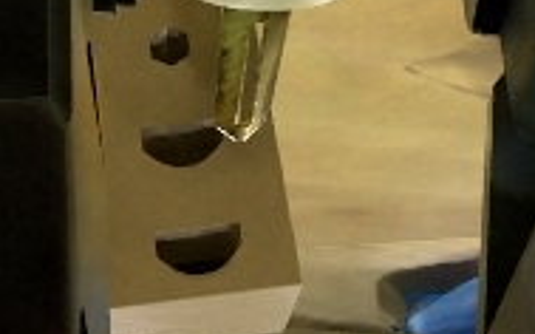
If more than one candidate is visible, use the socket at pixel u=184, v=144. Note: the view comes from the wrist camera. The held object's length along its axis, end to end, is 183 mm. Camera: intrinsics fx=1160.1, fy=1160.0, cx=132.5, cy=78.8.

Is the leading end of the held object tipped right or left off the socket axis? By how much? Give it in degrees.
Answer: 0°

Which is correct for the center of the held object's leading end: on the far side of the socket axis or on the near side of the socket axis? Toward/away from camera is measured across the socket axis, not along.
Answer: Far side

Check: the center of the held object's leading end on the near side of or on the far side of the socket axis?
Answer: Far side

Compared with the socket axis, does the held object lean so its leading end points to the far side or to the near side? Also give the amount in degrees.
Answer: 0°
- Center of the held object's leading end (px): (241,139)
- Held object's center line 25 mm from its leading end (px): (247,86)
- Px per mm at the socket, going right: 5.4
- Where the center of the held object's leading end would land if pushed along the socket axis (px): (240,142)
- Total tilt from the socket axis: 0°
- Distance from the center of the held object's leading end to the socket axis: 10.4 mm
